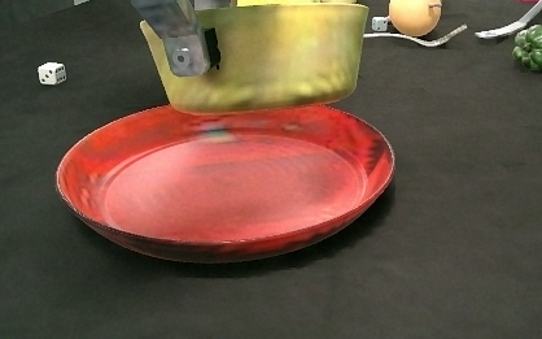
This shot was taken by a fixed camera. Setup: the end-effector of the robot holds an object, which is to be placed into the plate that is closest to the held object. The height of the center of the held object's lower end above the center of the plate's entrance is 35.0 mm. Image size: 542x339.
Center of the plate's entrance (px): (234, 151)
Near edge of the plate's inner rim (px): (232, 239)
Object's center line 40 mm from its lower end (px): (259, 32)
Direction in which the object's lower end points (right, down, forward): [0.08, 0.99, 0.08]
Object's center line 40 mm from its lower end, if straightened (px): (264, 34)
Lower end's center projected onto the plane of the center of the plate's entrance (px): (267, 164)
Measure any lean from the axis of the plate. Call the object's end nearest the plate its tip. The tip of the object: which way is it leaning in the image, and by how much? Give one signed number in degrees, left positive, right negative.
-4°
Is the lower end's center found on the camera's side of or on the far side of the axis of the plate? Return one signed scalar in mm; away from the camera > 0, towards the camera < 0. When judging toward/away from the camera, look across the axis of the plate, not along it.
-19.8
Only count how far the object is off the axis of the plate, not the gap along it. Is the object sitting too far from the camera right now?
No
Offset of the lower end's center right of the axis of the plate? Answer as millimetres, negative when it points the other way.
18.5
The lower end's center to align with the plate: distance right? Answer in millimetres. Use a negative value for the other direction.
-18.5
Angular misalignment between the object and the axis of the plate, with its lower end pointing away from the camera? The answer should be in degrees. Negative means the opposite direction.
-17
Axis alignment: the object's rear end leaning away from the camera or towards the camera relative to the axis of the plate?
Away
